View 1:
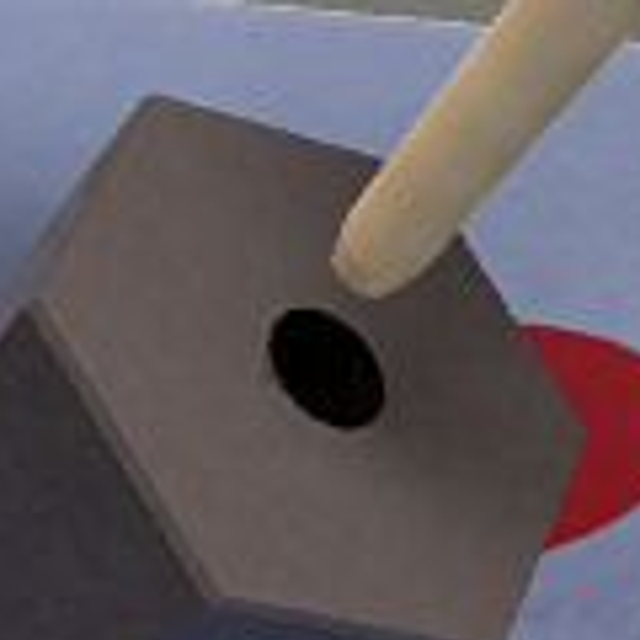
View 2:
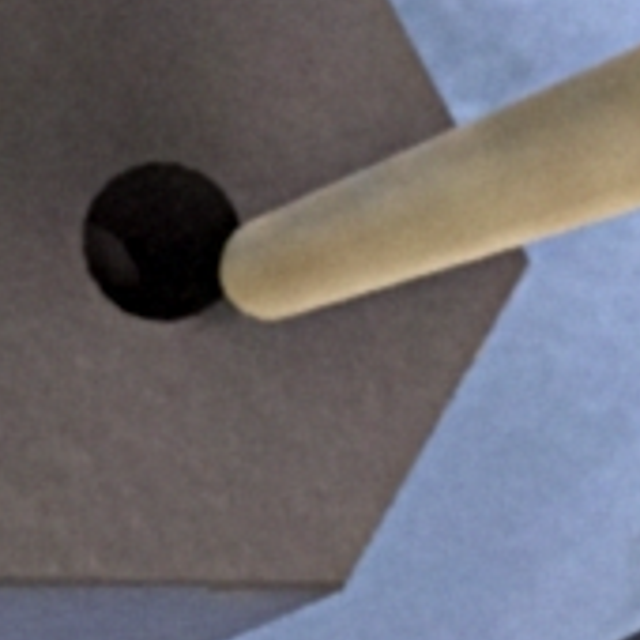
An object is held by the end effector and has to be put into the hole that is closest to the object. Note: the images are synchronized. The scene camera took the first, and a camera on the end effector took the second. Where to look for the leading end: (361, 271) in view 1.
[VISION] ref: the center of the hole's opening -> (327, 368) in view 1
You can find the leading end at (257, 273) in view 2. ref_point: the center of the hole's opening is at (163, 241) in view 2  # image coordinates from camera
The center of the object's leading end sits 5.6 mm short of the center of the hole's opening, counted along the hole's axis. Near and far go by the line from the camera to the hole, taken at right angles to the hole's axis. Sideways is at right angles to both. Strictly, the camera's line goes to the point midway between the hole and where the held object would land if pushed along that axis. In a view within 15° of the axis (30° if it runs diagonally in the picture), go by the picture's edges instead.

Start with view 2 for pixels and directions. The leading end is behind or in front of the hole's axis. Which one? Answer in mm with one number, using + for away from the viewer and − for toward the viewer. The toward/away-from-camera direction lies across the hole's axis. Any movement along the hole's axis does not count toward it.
0.1
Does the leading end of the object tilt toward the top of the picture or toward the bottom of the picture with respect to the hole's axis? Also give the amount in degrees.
Up, 3°
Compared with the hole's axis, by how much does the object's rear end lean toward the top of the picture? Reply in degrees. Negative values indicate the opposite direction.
-3
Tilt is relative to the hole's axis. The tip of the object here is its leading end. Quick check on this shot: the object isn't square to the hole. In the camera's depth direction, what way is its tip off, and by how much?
Away from the camera, 5°
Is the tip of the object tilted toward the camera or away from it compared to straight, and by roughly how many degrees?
Away from the camera, 5°
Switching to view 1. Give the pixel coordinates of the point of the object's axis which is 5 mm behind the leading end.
(441, 173)
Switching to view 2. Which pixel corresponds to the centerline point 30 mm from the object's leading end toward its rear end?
(563, 157)
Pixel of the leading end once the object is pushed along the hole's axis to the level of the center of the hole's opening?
(200, 304)
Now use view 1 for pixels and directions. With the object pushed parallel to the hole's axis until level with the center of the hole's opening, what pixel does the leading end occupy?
(275, 358)
